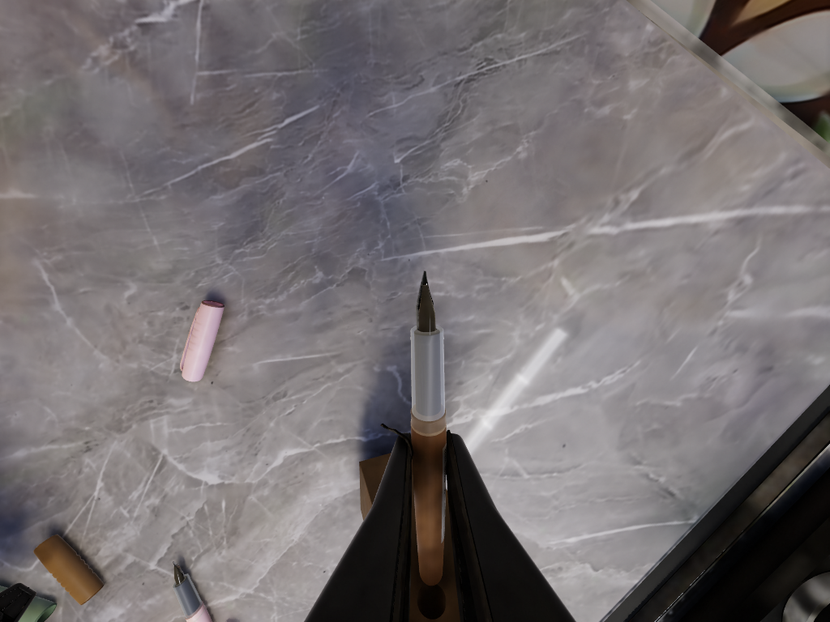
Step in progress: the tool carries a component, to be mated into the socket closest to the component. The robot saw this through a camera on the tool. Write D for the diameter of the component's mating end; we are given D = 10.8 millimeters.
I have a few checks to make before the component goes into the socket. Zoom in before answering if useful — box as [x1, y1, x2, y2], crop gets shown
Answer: [330, 442, 510, 622]
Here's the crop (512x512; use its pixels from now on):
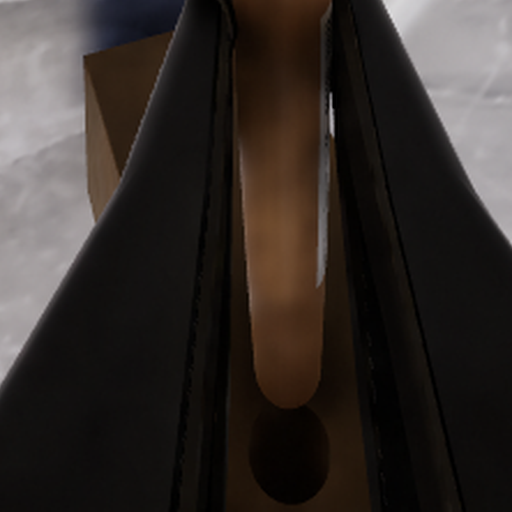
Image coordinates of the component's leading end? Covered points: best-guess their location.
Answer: [287, 372]
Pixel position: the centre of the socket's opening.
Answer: [289, 449]
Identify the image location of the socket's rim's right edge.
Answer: [330, 452]
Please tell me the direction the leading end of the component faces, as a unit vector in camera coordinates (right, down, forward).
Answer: [0.03, 0.96, 0.28]
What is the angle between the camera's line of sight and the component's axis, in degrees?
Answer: 27
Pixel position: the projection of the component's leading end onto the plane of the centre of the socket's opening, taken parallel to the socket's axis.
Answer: [287, 388]
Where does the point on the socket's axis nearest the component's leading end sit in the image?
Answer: [289, 432]
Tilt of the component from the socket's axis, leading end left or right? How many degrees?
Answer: 1° right
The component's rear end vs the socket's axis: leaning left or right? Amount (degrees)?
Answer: 1° left
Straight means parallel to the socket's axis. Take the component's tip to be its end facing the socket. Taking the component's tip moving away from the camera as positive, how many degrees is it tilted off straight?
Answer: 11°
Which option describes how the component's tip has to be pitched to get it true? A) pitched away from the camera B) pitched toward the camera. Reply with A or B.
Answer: B
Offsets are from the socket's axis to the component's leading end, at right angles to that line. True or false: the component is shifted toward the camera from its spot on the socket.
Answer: False
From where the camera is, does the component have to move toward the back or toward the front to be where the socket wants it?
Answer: front
